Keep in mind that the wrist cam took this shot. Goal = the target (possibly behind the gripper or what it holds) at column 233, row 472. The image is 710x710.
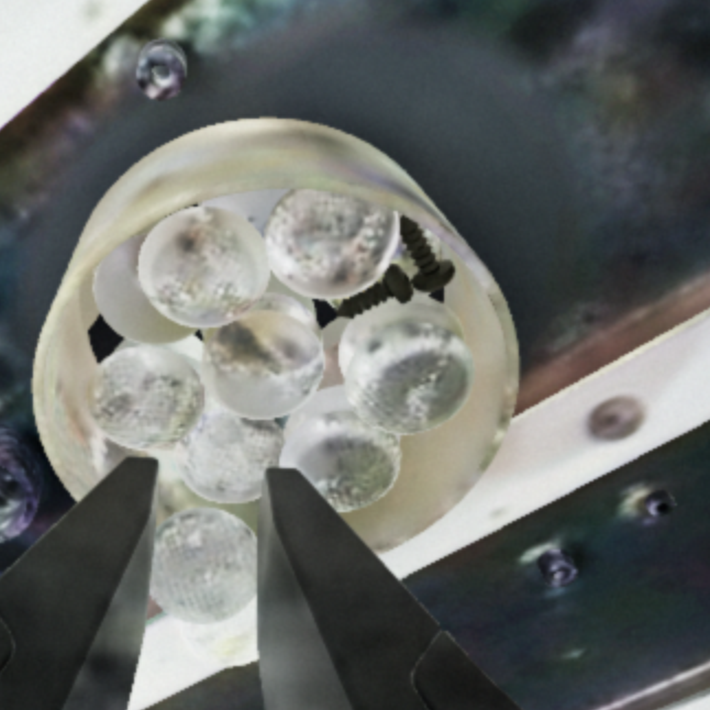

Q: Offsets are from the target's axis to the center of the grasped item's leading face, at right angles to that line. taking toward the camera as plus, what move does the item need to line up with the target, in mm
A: +8 mm
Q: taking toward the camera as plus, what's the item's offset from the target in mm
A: -8 mm
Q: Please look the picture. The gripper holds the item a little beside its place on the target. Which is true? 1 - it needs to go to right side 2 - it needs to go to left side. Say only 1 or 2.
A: 1
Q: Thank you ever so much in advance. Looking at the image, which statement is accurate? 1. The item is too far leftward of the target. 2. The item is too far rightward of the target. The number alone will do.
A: 1
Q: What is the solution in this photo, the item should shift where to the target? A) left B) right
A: B
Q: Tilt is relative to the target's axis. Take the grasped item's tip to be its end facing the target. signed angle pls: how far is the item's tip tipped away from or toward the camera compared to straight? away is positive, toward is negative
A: +21.8°
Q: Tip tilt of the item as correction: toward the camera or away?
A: As correction, the tip should be tilted 21.8° toward the camera.
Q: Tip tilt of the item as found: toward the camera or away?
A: As found, the tip is tilted 21.8° away from the camera.
